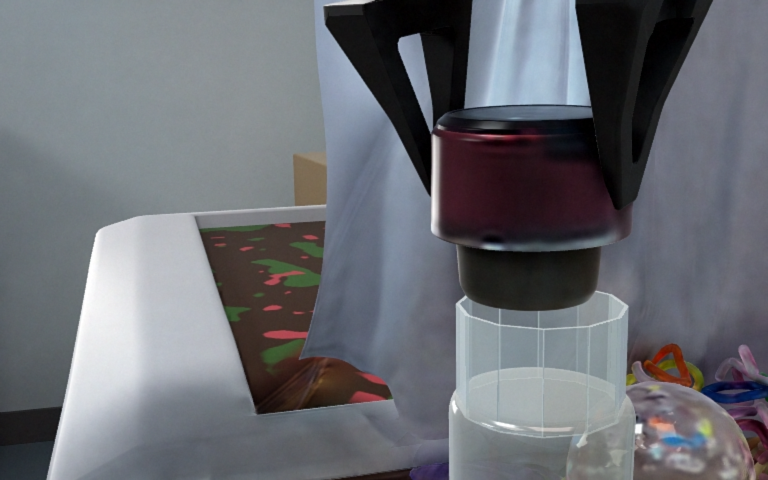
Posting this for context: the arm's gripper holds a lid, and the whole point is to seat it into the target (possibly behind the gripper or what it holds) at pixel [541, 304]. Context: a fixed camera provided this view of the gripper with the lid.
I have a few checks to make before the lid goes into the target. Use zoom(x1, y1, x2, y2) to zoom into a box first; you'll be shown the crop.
zoom(370, 80, 710, 420)
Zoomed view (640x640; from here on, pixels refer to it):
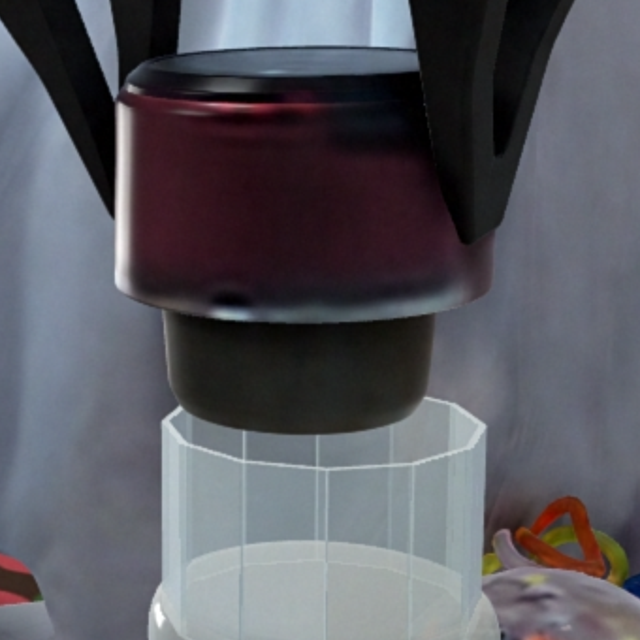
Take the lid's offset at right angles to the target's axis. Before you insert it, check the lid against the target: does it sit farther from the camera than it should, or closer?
Closer
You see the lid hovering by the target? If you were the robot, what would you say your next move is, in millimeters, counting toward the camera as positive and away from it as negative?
-8 mm
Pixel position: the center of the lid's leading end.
[296, 403]
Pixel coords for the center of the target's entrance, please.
[323, 423]
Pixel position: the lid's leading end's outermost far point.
[298, 373]
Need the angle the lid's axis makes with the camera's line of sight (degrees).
75°
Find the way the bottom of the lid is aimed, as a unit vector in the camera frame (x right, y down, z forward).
[0.02, 0.98, 0.21]
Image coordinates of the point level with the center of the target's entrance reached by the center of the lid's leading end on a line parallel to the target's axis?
[296, 433]
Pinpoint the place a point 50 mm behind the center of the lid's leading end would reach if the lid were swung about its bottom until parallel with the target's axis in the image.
[299, 141]
